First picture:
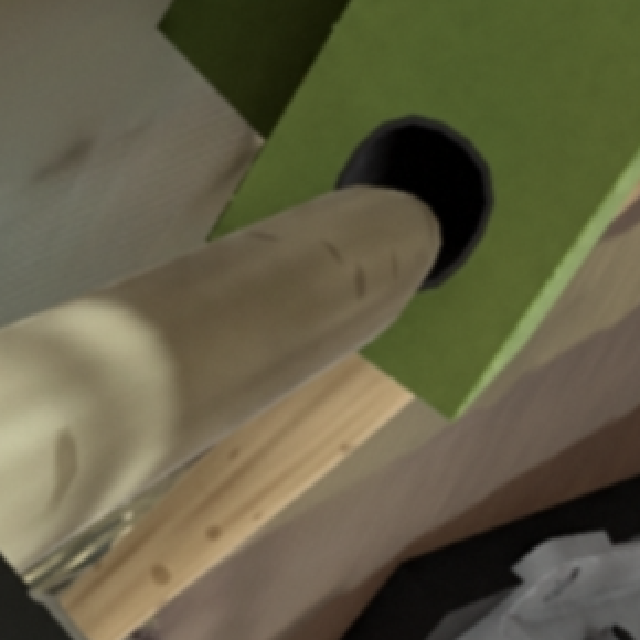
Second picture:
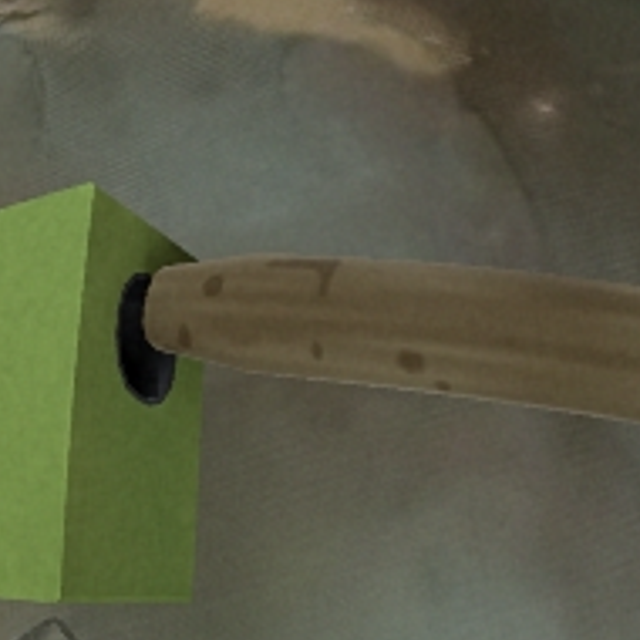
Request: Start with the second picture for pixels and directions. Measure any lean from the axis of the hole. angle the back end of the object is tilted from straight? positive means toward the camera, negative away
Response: +3°

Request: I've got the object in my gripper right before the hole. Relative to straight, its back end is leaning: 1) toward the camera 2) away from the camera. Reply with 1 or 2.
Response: 1

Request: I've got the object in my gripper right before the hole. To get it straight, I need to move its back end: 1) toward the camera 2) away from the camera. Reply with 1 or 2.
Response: 2

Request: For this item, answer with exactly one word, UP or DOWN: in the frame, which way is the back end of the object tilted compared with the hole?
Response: DOWN

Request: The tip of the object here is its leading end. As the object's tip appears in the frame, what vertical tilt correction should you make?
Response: Tip tilted down

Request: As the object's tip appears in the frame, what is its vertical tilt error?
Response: Tip tilted up

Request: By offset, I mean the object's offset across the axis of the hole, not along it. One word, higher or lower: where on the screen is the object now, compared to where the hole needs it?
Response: higher

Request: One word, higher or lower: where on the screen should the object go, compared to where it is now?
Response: lower

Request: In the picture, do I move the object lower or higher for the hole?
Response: Move it lower in the picture.
